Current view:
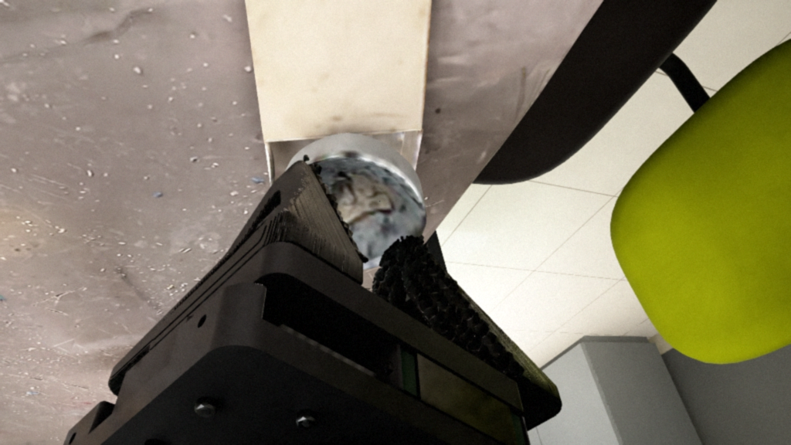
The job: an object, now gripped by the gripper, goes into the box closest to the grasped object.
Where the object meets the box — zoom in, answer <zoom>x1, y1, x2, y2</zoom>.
<zoom>190, 10, 480, 300</zoom>
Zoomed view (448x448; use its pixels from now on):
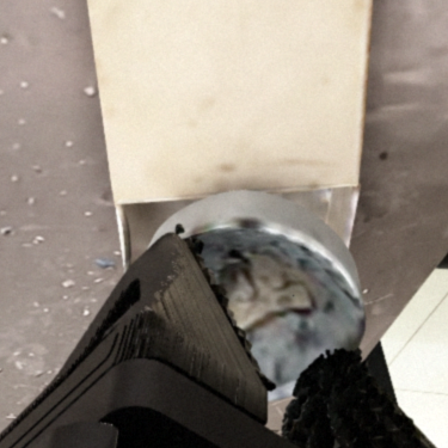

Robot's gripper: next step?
Swing the object's rear end 12° right and 11° to the far side, pivoting on its leading end. Move the object 3.8 mm left and 8.5 mm to the far side. Then slide it straight in.
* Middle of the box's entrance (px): (237, 270)
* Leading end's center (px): (256, 279)
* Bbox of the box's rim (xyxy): [121, 186, 353, 343]
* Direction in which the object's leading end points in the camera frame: [0.04, -0.71, 0.71]
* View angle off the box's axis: 51°
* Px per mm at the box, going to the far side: 2.7
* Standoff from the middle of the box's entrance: 10.2 mm
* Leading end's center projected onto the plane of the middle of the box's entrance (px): (249, 244)
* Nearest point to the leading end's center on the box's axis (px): (243, 304)
